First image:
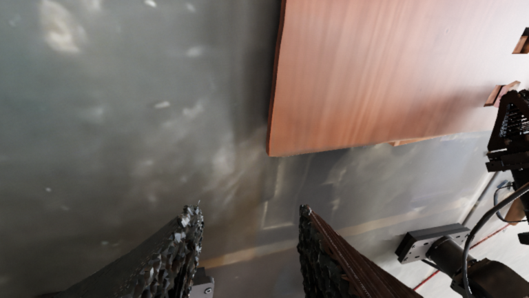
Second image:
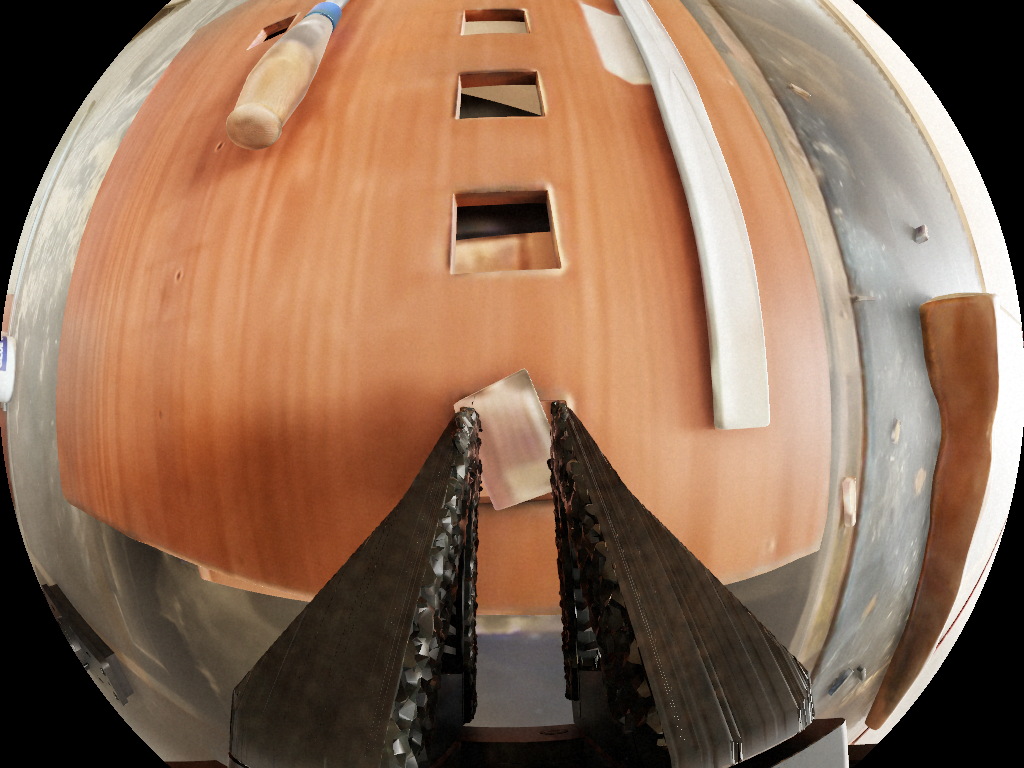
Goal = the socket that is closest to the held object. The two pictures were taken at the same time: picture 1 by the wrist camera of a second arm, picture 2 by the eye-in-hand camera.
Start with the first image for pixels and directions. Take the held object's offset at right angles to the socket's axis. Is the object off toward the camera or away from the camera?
toward the camera
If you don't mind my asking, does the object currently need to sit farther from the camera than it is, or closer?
farther
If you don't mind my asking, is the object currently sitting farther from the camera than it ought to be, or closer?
closer
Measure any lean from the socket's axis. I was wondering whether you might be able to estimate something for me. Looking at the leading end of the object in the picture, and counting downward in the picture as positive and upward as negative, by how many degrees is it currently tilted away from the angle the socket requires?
-7°
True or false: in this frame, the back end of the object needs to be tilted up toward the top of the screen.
True
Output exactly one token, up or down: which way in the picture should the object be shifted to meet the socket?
down
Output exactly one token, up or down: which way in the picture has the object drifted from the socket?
up
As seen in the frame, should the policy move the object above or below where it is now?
Below
